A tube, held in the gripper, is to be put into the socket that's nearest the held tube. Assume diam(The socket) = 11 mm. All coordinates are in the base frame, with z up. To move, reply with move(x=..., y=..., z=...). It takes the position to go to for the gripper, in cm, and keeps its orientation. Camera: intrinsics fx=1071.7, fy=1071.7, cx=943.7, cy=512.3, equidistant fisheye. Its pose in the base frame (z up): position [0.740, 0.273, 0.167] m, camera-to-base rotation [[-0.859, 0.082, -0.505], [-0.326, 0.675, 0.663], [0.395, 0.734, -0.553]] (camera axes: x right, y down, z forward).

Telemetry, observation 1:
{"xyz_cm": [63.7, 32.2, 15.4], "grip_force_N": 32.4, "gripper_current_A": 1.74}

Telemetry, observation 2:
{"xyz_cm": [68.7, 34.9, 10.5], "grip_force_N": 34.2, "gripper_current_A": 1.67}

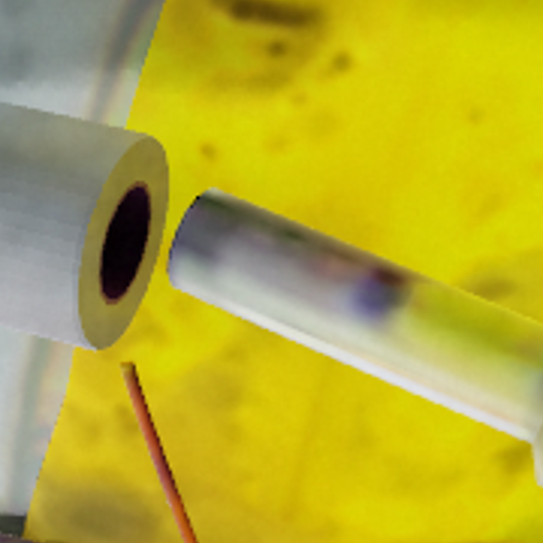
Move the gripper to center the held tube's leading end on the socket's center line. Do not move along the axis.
move(x=68.7, y=35.2, z=10.5)
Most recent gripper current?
1.67 A
